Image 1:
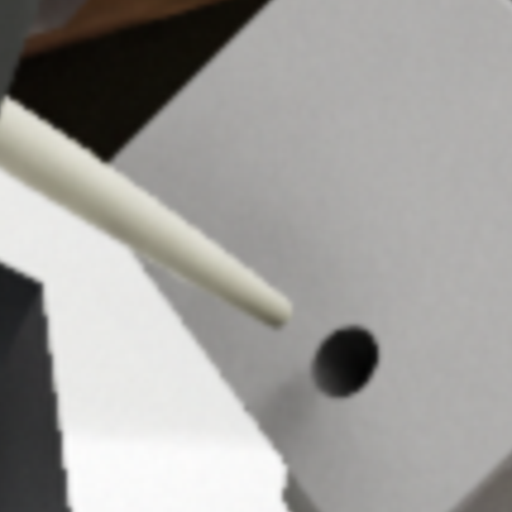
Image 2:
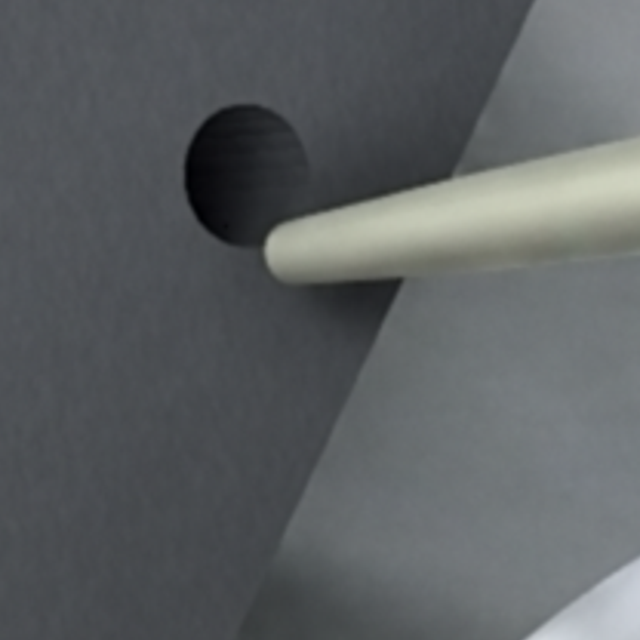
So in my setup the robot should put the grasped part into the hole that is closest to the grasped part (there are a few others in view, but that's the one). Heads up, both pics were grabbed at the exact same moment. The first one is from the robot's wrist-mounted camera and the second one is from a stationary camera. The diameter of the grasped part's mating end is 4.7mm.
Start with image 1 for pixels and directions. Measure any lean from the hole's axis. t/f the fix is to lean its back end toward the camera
false
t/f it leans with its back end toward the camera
true
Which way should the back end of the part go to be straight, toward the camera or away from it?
Away from the camera, by 6°.
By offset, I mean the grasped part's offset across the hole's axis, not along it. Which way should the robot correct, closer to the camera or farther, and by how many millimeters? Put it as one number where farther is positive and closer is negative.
-4 mm
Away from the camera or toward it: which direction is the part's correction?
Toward the camera.
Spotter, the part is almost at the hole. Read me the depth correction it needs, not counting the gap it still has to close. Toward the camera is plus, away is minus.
+4 mm
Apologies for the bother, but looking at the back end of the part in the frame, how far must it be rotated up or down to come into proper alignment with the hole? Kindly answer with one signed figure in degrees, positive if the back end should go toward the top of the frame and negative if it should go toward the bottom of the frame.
+3°
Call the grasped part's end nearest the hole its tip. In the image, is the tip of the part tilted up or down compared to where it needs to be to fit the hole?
up
